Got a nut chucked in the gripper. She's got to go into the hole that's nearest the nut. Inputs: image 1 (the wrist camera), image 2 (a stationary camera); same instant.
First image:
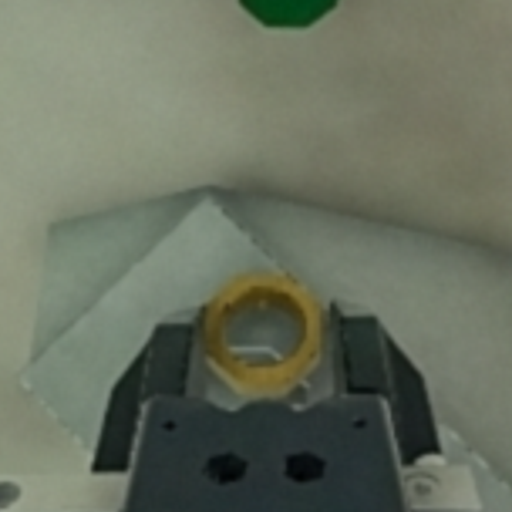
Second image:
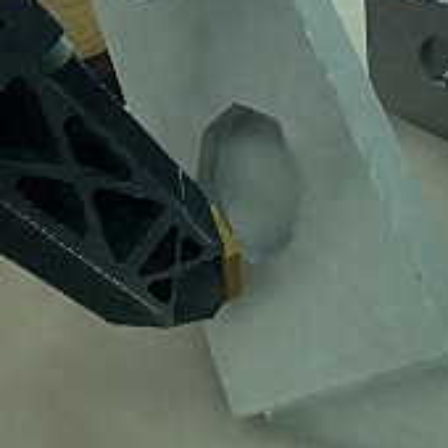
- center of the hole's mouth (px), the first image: (242,414)
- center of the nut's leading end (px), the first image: (263,342)
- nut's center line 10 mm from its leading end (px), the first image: (262,326)
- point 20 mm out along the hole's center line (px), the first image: (240,407)
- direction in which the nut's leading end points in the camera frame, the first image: [0.01, 0.39, 0.92]
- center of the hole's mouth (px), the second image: (243,182)
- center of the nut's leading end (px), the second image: (202,246)
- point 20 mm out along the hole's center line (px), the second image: (168,194)
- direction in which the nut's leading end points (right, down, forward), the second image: [0.77, -0.32, 0.55]
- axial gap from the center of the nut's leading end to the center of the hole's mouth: 4.7 mm
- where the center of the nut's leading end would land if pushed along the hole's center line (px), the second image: (218,243)
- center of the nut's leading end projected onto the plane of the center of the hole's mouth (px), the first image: (263,345)

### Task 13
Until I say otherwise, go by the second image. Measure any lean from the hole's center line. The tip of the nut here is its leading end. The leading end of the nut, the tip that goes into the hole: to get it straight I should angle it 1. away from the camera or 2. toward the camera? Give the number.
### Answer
1

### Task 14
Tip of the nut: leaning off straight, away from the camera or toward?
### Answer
Toward

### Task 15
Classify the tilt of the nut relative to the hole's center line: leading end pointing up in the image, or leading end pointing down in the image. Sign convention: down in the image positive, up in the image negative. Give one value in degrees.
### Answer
-13

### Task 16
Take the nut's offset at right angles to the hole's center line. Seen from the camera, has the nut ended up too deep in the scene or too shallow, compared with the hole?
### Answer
Too deep

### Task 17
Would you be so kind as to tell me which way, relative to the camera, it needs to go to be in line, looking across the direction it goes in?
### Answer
Toward the camera

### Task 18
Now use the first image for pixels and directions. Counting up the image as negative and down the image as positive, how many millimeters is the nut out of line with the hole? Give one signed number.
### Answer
-16.9 mm

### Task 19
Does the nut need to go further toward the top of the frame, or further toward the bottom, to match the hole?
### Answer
Further toward the bottom
